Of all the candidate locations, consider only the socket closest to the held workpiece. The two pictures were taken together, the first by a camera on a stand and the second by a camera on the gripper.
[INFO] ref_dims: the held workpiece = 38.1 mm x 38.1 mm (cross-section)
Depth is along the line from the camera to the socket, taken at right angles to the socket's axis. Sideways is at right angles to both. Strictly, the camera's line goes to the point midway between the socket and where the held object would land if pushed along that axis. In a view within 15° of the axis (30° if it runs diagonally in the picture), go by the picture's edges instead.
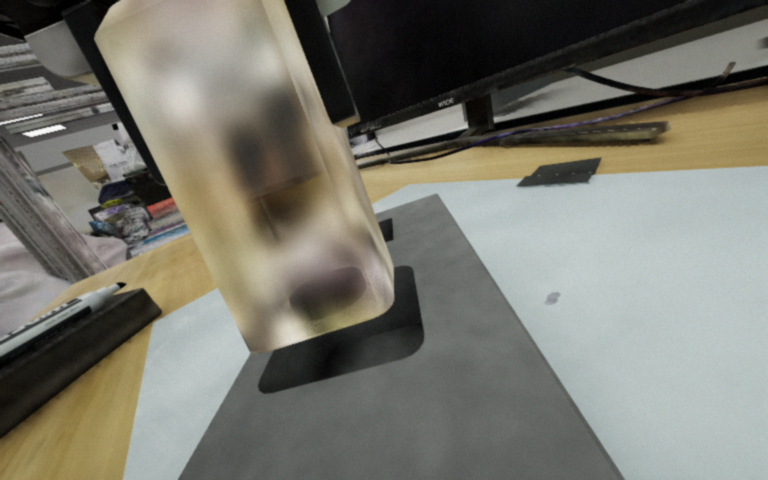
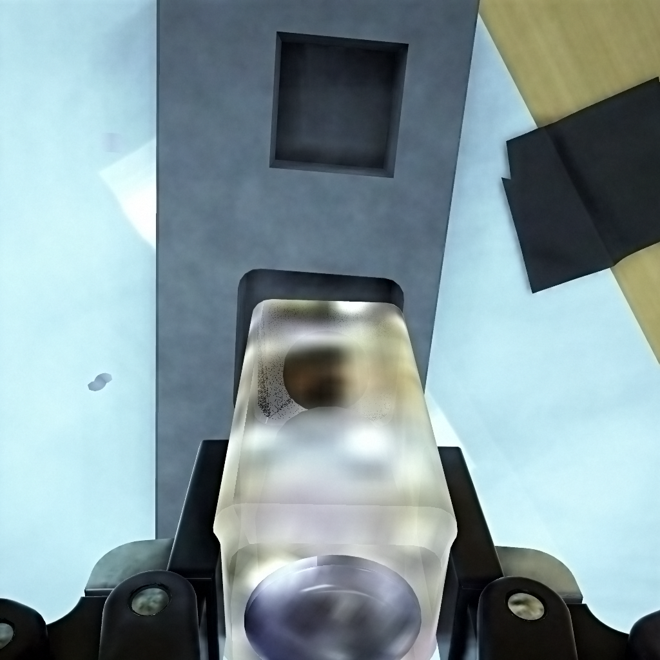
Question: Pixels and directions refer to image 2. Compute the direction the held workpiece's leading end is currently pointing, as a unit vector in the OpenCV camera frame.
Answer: [-0.02, -0.47, 0.88]
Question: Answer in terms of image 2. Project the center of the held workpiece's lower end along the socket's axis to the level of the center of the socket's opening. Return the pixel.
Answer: (325, 358)
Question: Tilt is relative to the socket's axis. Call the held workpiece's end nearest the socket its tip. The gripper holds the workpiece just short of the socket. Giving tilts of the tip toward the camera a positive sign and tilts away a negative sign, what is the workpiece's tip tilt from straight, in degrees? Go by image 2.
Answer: +10°
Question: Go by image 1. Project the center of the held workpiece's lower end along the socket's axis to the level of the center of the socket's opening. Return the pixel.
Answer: (339, 316)
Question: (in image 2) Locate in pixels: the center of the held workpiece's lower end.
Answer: (325, 365)
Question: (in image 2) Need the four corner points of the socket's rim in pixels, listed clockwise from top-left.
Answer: (238, 266), (406, 279), (387, 430), (232, 419)
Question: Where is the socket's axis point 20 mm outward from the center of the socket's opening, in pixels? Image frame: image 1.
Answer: (319, 258)
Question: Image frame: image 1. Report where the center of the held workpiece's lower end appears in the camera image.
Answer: (333, 303)
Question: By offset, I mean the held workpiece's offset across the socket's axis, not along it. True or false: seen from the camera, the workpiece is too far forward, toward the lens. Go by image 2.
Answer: False
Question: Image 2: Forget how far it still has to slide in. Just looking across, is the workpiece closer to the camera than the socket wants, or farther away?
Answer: farther away
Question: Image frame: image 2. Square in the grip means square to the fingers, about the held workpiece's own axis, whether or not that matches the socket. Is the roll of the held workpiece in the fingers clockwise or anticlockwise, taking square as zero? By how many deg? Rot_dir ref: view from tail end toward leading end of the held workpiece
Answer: 1° clockwise
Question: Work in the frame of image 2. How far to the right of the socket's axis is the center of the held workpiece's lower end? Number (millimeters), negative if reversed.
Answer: +2.4
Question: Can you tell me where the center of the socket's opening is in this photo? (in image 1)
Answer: (346, 317)
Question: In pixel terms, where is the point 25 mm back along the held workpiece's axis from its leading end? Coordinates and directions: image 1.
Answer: (300, 223)
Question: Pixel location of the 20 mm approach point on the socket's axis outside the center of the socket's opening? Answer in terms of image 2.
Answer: (317, 381)
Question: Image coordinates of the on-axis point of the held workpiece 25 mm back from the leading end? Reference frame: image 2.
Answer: (327, 421)
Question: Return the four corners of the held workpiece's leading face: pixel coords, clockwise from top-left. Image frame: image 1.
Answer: (294, 296), (394, 263), (395, 313), (243, 361)
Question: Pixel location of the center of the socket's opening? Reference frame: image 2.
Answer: (316, 352)
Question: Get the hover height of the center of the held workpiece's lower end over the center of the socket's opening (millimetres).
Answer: 4.8
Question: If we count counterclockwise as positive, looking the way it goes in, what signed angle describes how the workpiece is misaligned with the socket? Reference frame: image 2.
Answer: 3°
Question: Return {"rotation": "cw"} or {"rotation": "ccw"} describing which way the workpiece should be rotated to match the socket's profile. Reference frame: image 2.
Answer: {"rotation": "cw"}
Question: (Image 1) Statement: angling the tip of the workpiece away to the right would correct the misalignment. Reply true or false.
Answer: true
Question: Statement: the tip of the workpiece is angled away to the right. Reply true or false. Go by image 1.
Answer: false
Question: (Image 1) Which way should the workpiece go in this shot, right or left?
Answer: It should go right.
